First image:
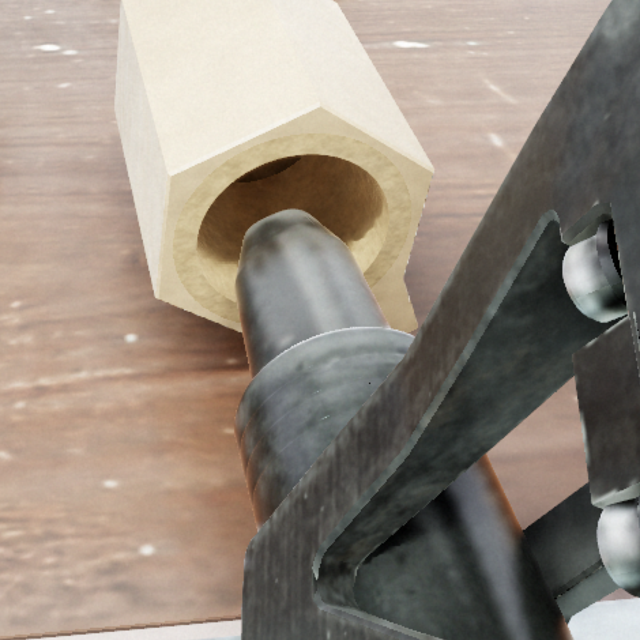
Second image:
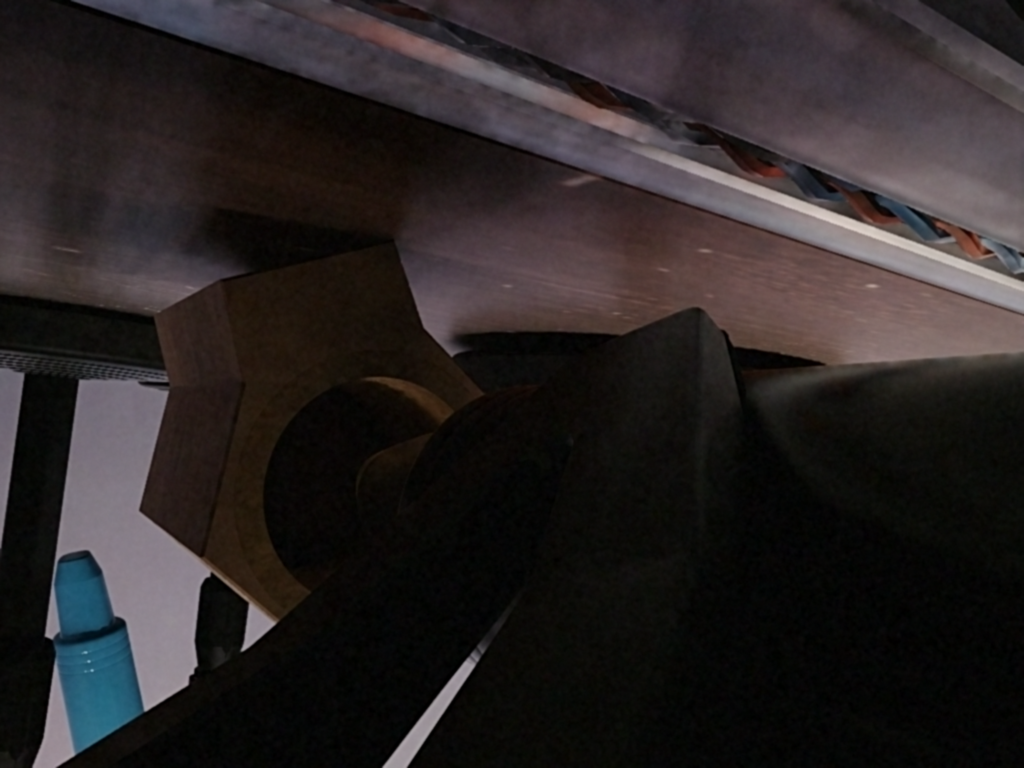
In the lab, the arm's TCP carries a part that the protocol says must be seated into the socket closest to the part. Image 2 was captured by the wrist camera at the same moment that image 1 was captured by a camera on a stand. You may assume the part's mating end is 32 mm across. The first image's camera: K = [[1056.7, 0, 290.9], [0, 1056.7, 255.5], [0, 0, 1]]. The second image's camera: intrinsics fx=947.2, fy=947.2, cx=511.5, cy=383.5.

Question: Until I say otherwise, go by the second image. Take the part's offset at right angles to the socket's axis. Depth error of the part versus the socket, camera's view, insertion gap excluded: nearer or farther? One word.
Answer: farther
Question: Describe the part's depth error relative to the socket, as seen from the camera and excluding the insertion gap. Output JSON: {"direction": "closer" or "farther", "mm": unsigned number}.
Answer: {"direction": "farther", "mm": 2.6}
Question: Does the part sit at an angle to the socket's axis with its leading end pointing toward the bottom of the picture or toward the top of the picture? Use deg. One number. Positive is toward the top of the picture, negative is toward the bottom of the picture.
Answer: -0.9
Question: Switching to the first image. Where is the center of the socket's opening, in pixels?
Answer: (294, 236)
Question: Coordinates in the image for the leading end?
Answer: (285, 245)
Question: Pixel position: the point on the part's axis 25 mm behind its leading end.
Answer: (322, 350)
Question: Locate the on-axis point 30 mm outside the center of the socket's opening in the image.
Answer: (342, 359)
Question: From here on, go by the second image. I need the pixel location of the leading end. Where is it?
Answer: (401, 501)
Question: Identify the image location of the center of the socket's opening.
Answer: (379, 492)
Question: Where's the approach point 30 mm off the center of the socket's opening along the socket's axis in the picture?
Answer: (467, 513)
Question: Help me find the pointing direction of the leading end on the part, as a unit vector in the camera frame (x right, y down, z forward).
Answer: [-0.49, 0.03, 0.87]
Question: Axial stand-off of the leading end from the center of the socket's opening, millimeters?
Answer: 3.2 mm
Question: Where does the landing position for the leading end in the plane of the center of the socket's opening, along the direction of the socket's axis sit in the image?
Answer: (393, 499)
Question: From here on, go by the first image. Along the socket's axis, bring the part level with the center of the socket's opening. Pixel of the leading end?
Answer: (280, 234)
